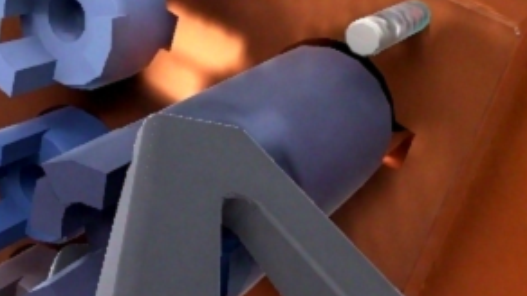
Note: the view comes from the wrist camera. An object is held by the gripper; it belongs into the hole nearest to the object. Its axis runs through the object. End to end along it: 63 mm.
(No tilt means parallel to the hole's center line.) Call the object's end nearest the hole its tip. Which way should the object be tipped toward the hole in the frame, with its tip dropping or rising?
dropping

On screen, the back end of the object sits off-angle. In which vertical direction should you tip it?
Up

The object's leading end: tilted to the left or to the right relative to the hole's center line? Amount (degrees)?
Right, 2°

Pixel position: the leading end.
(324, 119)

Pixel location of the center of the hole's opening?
(334, 113)

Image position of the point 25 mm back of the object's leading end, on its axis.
(255, 165)

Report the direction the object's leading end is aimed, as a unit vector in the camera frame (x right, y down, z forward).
[0.46, -0.31, 0.83]

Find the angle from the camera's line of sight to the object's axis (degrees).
33°

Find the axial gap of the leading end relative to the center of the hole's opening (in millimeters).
5.6 mm

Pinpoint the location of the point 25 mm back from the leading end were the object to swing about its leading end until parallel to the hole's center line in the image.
(260, 159)

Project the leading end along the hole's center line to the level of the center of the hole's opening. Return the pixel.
(336, 111)
